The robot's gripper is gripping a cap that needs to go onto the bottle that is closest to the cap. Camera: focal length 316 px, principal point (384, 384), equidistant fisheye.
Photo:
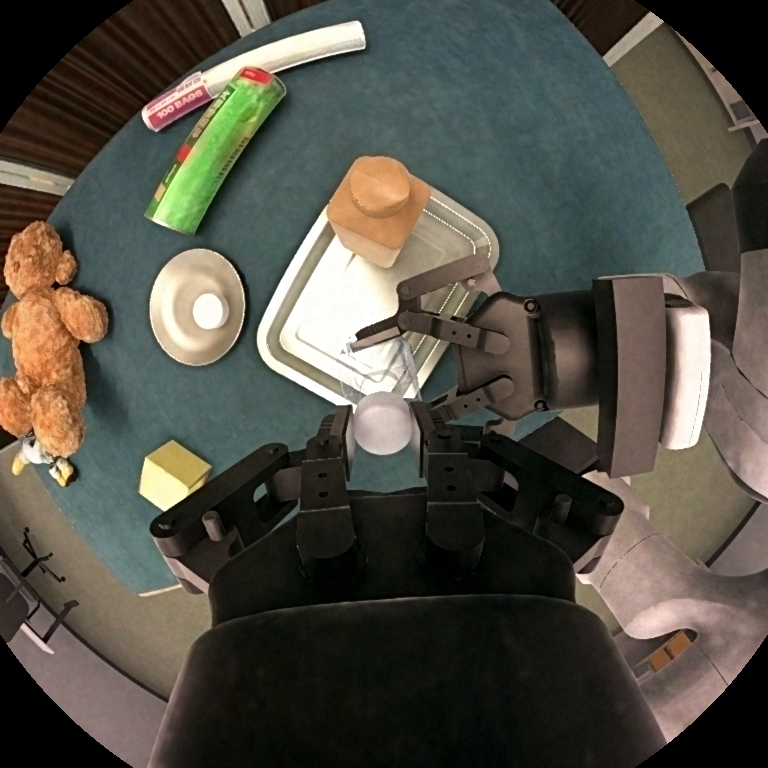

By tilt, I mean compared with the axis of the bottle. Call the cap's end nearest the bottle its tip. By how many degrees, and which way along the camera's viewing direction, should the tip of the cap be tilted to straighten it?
9° away from the camera
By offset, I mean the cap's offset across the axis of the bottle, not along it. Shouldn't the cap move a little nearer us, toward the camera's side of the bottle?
Yes
